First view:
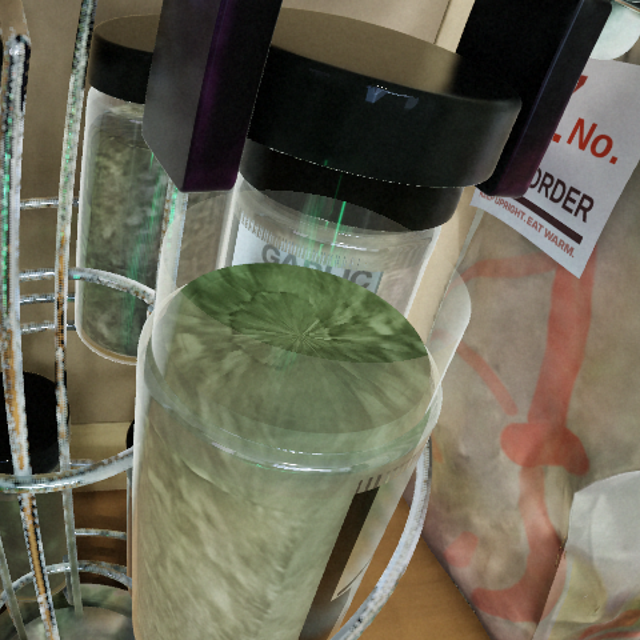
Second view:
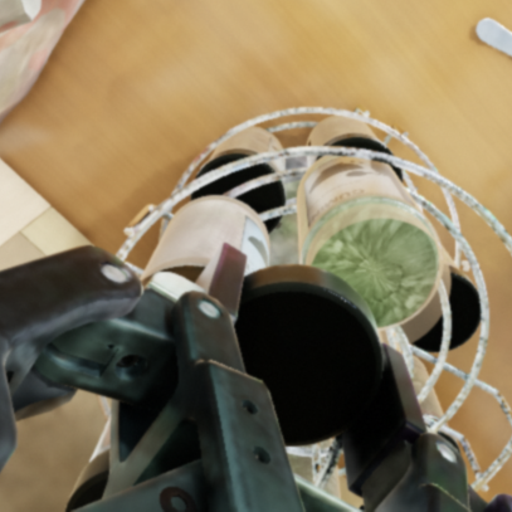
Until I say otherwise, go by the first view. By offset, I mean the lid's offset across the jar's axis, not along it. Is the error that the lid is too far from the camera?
Yes
